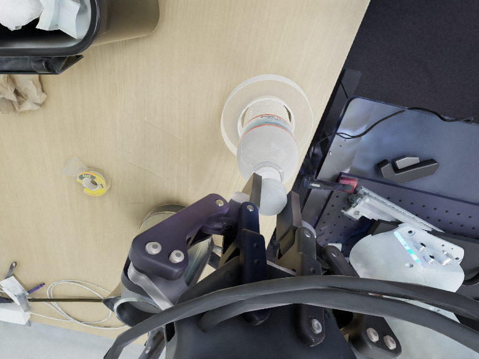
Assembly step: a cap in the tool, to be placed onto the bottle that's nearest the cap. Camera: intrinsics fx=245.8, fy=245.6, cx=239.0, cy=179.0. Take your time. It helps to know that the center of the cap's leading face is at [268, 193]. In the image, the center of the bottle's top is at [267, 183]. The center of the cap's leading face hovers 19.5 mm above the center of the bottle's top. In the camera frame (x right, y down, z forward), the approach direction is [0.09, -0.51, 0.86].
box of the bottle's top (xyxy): [254, 171, 280, 193]
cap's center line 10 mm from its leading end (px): [268, 200]
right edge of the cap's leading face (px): [286, 193]
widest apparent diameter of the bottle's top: 26 px
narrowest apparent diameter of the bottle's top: 22 px
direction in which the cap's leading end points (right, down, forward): [0.07, -0.46, 0.88]
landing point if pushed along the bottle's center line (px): [267, 181]
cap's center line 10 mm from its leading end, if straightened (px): [268, 201]
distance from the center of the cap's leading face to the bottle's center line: 2.2 mm
